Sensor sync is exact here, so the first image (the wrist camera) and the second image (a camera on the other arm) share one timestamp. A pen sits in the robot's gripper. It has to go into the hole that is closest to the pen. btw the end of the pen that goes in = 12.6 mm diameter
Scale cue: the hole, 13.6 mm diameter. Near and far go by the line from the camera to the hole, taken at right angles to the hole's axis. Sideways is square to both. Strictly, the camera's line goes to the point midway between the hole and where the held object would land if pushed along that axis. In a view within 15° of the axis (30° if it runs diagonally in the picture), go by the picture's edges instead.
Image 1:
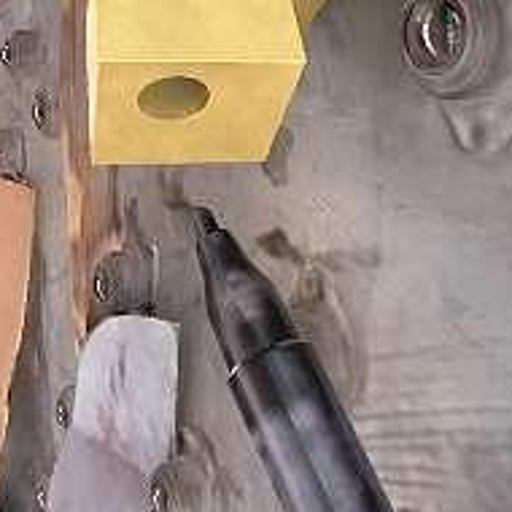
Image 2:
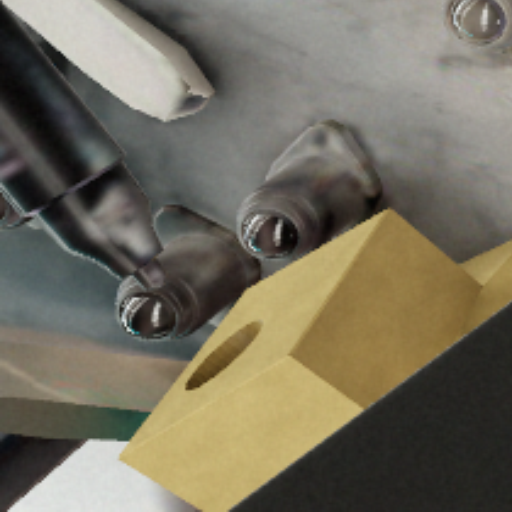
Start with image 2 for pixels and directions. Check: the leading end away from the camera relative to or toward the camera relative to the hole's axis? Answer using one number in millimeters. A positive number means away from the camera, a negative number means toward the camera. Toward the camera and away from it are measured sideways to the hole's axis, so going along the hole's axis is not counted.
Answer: +0.7
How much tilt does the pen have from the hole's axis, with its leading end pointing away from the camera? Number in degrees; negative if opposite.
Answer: -12.9
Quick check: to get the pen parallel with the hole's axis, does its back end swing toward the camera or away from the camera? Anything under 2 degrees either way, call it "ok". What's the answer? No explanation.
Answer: toward
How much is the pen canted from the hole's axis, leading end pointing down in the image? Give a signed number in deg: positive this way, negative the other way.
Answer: +8.5
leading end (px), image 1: [198, 208]
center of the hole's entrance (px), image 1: [173, 98]
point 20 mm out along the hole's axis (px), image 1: [184, 191]
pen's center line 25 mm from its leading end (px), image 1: [256, 334]
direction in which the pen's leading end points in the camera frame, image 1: [-0.39, -0.82, 0.42]
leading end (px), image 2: [160, 287]
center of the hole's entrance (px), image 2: [225, 354]
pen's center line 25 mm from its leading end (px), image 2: [91, 203]
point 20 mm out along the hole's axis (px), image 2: [157, 306]
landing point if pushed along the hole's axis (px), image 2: [237, 341]
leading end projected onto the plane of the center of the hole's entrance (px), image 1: [184, 102]
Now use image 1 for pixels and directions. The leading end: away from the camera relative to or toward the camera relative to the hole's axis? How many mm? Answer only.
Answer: away, 1.4 mm
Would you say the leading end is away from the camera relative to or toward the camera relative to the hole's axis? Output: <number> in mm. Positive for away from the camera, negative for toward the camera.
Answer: +1.4
